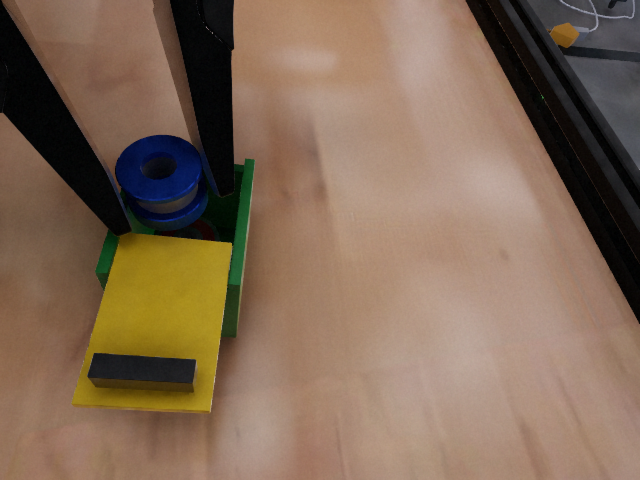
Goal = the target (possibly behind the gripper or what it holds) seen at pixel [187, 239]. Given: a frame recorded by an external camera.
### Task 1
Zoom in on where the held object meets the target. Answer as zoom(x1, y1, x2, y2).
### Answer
zoom(110, 150, 310, 350)
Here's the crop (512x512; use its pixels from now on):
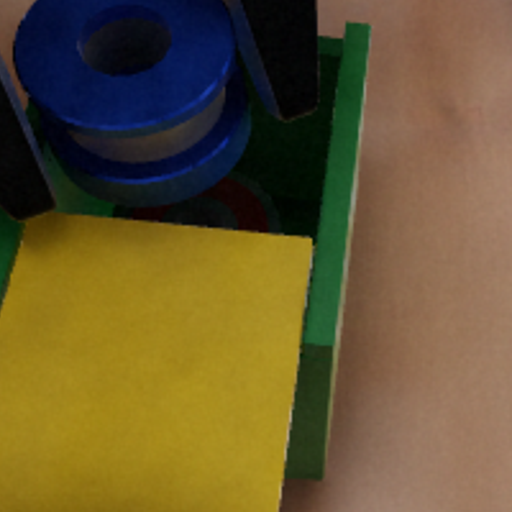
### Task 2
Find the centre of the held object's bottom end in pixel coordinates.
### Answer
[153, 125]
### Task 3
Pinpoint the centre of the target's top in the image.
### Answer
[199, 227]
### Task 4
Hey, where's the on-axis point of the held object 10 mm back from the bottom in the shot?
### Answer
[133, 66]
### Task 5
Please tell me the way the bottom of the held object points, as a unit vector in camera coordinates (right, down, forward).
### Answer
[-0.10, 0.50, 0.86]
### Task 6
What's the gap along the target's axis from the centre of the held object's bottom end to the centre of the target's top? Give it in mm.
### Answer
21.1 mm
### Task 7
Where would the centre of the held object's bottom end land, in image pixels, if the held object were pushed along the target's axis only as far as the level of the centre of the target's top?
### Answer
[169, 235]
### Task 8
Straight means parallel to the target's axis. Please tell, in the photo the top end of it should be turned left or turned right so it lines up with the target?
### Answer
right
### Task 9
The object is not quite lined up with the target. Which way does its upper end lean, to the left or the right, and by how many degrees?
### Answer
To the left, 5°
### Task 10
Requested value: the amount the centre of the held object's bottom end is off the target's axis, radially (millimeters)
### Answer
3.5 mm
